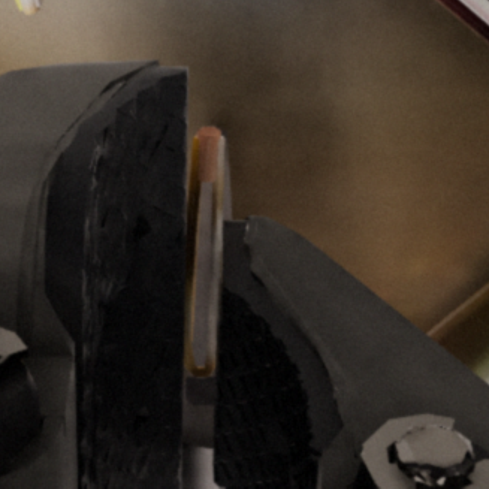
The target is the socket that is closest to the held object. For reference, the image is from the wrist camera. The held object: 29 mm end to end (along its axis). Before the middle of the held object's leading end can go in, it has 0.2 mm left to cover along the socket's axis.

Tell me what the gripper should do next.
Swing the held object's rear end 8° nearer to the camera, pivoting on its leading end. Move the held object 2 mm to the right and 2 mm nearer to the camera. Then guide it straight in.
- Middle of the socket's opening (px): (216, 391)
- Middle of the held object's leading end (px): (199, 377)
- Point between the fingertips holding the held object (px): (203, 256)
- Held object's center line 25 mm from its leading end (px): (208, 166)
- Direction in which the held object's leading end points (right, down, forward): [-0.07, 0.92, 0.37]
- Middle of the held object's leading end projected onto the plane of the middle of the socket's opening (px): (199, 378)
